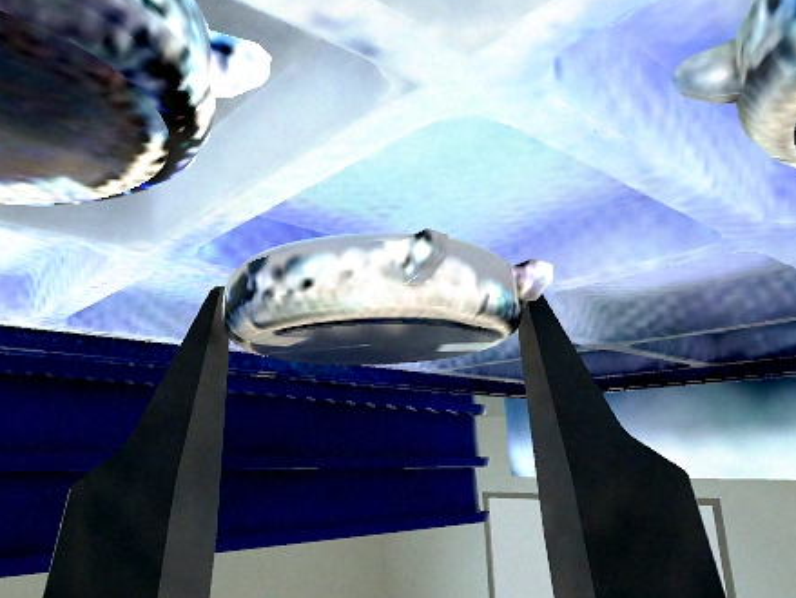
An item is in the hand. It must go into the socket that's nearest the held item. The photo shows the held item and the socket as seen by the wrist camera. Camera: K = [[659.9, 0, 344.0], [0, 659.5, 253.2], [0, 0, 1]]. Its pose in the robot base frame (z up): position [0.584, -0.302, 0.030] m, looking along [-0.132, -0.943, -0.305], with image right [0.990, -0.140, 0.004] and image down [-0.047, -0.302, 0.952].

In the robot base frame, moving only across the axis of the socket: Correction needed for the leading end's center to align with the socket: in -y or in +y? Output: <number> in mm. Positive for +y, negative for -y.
4
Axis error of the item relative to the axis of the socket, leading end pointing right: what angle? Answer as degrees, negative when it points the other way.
-1
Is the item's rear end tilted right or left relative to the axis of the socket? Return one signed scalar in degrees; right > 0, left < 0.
1
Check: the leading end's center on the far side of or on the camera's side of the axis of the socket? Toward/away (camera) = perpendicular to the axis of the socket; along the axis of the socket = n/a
Far side
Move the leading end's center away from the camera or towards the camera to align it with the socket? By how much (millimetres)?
Towards, 4 mm
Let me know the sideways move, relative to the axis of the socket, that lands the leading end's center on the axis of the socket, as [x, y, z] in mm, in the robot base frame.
[12.2, 3.6, 0.0]
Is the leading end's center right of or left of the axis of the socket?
Left
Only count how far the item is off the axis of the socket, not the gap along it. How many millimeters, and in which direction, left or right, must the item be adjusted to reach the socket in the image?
12 mm, right
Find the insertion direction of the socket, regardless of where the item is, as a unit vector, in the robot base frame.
[0.00, 0.00, -1.00]
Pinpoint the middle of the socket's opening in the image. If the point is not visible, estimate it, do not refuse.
(447, 250)
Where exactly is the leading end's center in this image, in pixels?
(370, 269)
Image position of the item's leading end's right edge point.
(504, 262)
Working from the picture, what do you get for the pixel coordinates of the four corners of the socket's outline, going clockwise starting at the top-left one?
(175, 258), (465, 107), (739, 241), (439, 311)
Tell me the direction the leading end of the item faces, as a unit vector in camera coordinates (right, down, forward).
[-0.02, -0.95, 0.31]
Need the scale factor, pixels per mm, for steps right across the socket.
6.7
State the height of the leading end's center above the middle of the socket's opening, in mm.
1 mm
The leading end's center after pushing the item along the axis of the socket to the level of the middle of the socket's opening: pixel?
(369, 260)
